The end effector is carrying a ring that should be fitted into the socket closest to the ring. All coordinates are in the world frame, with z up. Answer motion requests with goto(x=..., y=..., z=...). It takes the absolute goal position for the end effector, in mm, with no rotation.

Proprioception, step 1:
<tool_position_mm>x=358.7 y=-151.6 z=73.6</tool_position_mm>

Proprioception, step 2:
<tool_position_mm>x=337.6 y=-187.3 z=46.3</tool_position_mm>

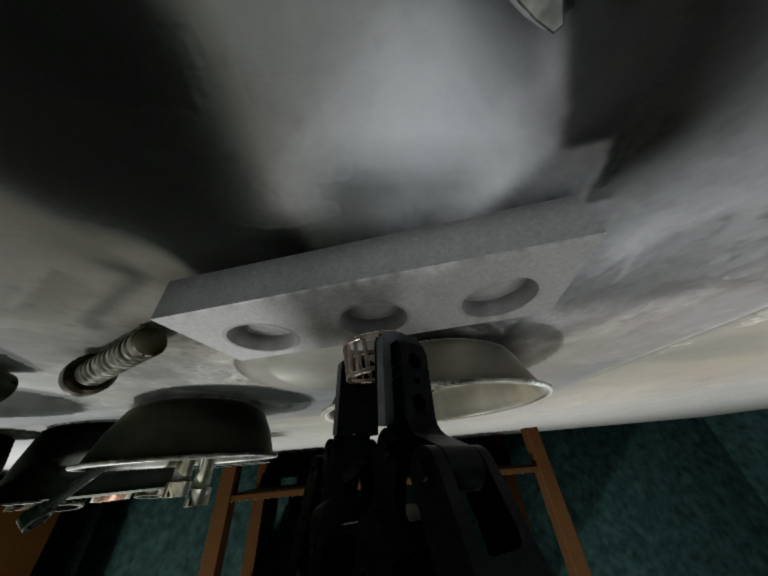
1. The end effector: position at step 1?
x=358.7 y=-151.6 z=73.6

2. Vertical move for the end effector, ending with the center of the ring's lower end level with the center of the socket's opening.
goto(x=337.6, y=-187.3, z=34.7)
